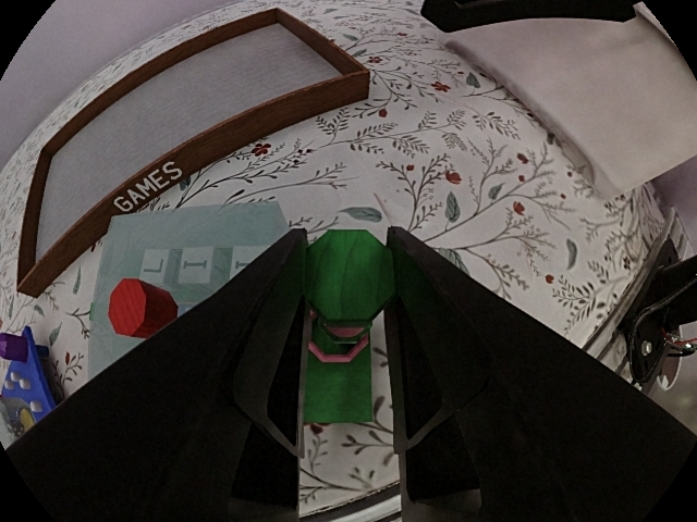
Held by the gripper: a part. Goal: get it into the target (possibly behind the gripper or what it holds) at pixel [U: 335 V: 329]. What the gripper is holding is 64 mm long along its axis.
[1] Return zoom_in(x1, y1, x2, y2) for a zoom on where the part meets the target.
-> zoom_in(290, 230, 450, 390)
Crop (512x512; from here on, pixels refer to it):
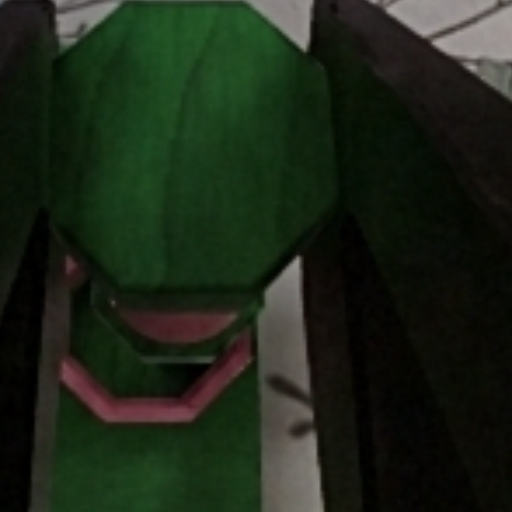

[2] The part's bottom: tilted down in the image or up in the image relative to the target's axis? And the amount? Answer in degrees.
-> Down, 3.5°

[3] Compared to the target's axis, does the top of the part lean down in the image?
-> No

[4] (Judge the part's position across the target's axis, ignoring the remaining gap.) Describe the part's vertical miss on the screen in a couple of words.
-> Too far up

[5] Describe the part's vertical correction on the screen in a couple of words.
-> Move it down

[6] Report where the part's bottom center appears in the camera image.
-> (178, 286)

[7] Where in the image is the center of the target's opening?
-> (145, 319)

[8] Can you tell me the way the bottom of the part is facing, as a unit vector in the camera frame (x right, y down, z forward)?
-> [-0.02, 0.37, 0.93]

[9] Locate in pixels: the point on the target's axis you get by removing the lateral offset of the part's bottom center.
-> (142, 313)

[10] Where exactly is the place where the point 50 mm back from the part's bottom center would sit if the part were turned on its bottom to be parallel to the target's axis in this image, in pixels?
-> (178, 224)

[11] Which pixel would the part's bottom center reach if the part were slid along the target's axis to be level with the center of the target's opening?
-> (178, 294)
